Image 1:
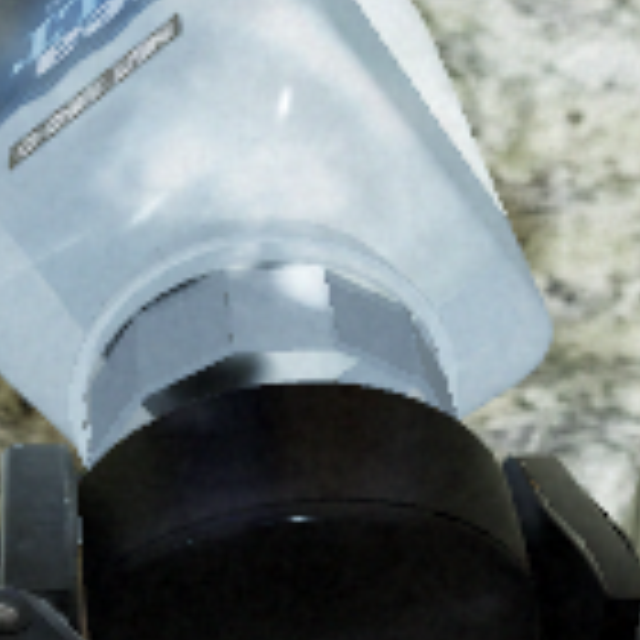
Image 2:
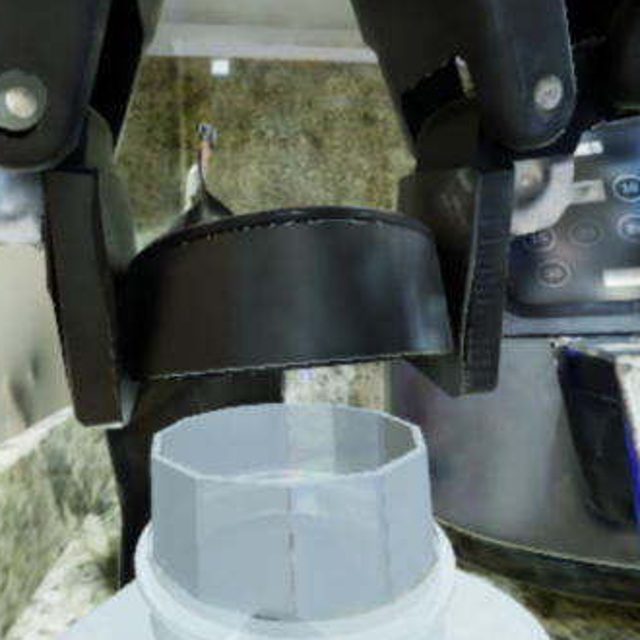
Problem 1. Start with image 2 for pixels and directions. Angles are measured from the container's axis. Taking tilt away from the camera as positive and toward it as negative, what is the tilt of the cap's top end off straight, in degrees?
+7.8°
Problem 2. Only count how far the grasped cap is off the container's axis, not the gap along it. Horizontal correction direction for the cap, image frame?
left
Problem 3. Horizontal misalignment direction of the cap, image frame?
right
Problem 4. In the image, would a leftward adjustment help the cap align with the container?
Yes
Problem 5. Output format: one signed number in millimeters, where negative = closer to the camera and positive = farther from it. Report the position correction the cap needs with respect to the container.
4
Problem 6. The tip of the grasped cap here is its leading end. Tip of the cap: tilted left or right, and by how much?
Right by 3.0°
